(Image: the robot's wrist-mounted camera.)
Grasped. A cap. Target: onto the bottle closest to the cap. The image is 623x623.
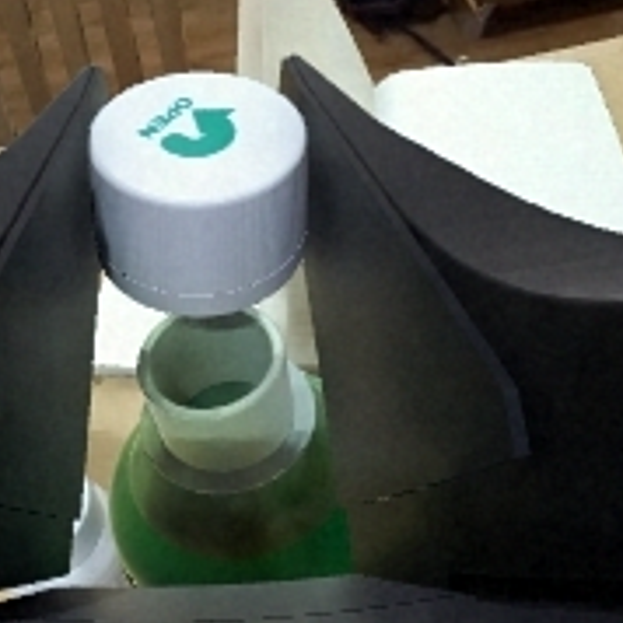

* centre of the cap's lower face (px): (200, 238)
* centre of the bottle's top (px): (209, 356)
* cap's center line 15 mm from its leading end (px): (197, 161)
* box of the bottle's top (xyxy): [135, 298, 284, 419]
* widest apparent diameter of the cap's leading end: 208 px
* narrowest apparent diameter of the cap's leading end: 145 px
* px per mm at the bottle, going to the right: 6.0
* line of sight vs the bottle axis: 36°
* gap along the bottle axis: 25.4 mm
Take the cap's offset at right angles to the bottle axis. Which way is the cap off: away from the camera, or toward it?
away
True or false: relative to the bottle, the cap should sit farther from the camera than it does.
False
